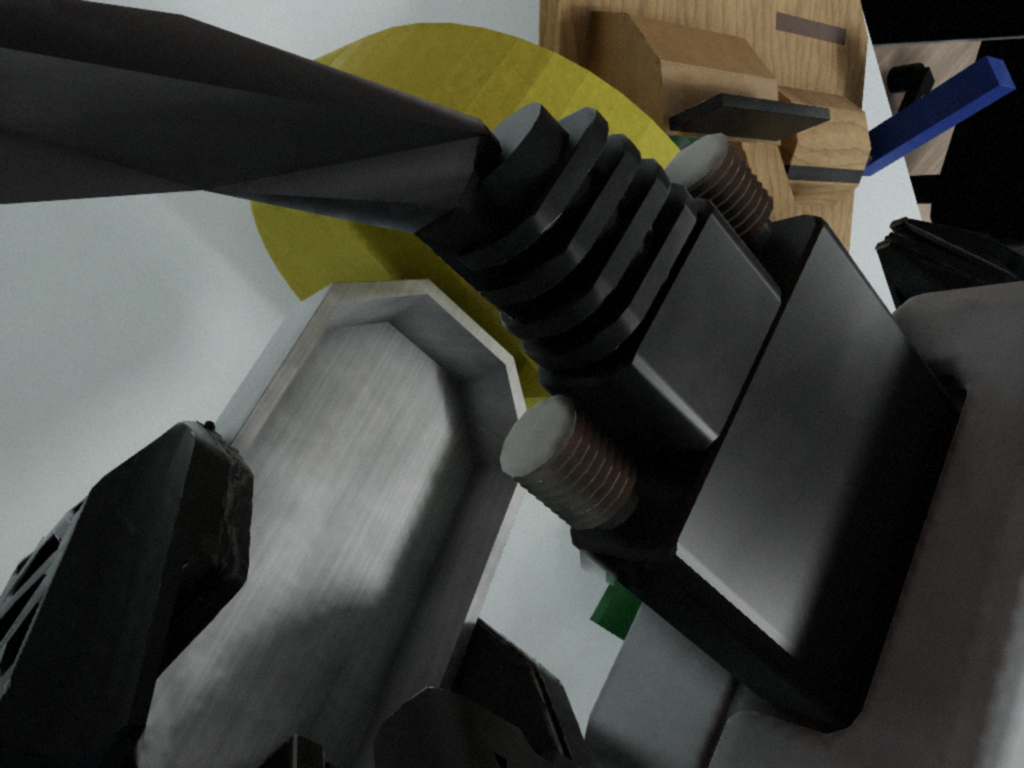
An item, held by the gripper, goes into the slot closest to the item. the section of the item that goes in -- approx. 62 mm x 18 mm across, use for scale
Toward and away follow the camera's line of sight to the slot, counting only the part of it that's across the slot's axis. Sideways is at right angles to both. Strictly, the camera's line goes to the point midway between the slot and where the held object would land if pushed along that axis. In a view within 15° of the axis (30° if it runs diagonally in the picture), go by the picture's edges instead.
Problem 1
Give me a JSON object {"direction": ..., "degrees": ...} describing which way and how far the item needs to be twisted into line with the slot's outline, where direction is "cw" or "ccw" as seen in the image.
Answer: {"direction": "cw", "degrees": 8}

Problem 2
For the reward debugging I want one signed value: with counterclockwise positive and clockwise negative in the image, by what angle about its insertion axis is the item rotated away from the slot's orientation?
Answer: 8°

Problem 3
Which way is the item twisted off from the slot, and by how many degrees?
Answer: Counterclockwise, 8°

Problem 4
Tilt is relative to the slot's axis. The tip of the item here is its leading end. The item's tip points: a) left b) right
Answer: a

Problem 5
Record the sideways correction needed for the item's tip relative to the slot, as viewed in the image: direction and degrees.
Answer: Right, 4°

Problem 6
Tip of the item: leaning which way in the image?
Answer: Left

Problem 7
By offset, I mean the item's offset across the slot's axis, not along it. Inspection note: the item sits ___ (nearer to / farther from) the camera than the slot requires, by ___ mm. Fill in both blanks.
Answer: Nearer to, 2.6 mm

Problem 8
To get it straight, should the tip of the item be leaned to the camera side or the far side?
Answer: Lean it 6° to the camera side.
